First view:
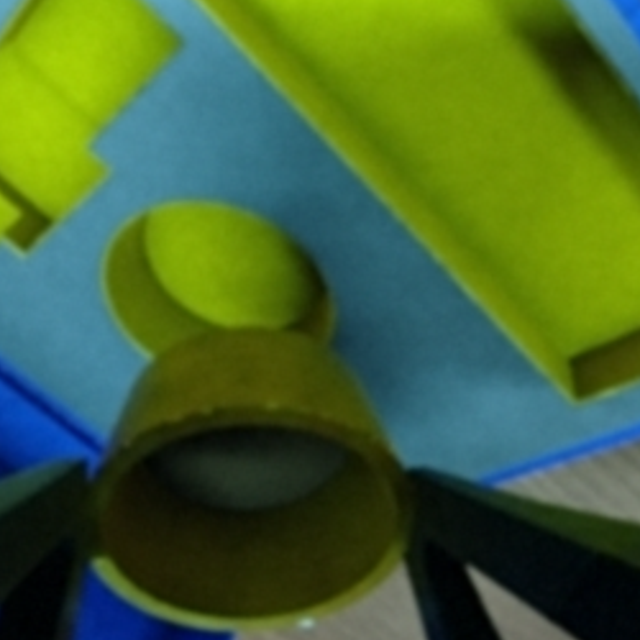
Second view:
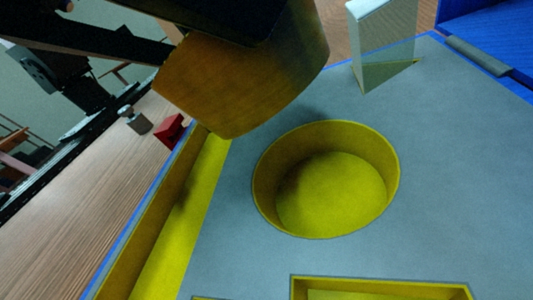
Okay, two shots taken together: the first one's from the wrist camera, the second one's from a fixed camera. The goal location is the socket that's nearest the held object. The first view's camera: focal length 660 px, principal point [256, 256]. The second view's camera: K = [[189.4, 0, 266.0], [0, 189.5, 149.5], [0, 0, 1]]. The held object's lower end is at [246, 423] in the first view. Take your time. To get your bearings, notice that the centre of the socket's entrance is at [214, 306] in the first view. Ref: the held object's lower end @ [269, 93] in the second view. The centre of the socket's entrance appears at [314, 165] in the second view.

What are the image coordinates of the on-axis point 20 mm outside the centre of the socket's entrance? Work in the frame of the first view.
[189, 363]
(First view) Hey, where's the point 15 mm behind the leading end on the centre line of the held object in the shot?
[248, 481]
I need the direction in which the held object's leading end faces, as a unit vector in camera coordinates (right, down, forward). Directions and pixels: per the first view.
[-0.04, -0.50, 0.86]
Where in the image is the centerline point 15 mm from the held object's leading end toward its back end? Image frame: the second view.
[243, 59]
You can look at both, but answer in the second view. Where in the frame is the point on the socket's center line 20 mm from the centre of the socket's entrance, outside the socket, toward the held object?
[300, 130]
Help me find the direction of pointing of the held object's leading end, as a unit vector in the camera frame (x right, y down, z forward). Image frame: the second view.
[0.61, 0.67, 0.43]
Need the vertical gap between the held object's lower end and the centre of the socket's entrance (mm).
30.9 mm
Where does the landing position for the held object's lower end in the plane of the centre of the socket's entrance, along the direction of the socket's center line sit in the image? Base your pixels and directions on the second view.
[294, 147]
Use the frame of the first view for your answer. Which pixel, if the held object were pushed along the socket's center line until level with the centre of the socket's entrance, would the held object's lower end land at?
[277, 324]
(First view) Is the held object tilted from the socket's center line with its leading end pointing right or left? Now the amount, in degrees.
left, 13.3°
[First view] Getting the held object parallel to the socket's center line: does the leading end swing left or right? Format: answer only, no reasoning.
right
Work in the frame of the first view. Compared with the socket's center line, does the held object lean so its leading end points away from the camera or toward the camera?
away
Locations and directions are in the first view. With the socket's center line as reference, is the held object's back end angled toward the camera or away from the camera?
toward
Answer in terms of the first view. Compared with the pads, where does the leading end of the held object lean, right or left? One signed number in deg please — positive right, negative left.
-0.3
